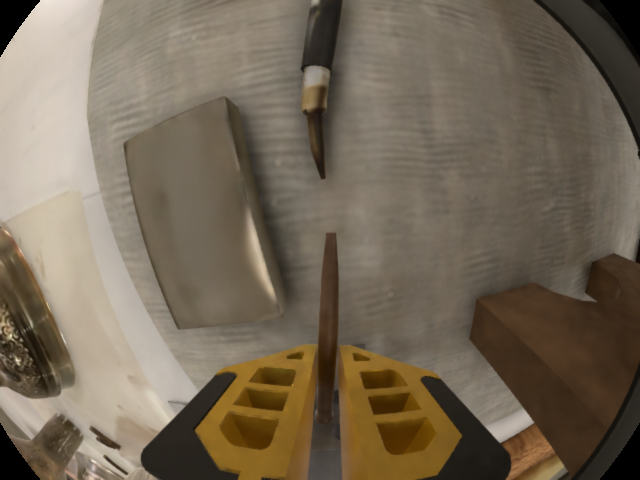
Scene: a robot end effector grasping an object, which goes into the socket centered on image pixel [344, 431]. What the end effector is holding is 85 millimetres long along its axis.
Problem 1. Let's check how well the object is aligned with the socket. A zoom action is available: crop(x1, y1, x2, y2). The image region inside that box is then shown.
crop(270, 350, 380, 460)
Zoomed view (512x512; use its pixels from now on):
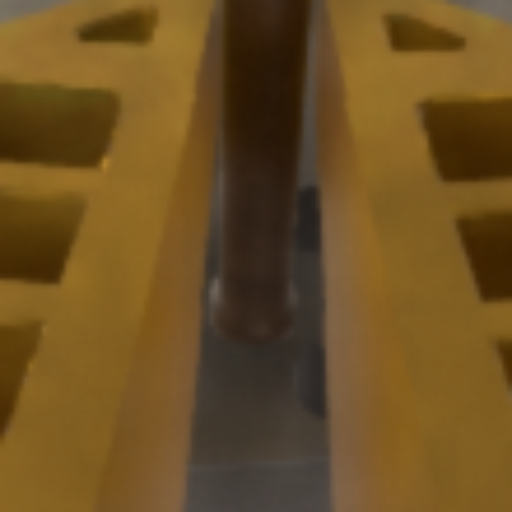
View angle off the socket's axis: 31.9°
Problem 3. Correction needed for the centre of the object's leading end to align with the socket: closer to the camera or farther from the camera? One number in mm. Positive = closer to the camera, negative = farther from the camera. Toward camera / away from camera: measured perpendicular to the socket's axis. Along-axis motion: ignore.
4.2
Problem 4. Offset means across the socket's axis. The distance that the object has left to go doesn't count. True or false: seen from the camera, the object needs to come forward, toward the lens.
True
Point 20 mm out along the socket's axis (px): (350, 263)
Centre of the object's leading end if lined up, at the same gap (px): (348, 347)
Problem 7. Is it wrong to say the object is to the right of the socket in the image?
Yes
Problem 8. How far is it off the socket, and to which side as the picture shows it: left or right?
9.0 mm to the left
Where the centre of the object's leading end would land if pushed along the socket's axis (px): (255, 347)
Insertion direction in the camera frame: [0.05, 0.97, 0.25]
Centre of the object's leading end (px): (253, 317)
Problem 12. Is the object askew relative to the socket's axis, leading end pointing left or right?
Left
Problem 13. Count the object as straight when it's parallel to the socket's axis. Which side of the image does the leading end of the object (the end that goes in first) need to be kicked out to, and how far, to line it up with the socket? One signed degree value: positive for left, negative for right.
-3.6°
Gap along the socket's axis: 5.8 mm
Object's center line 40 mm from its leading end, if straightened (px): (232, 25)
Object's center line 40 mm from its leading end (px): (265, 27)
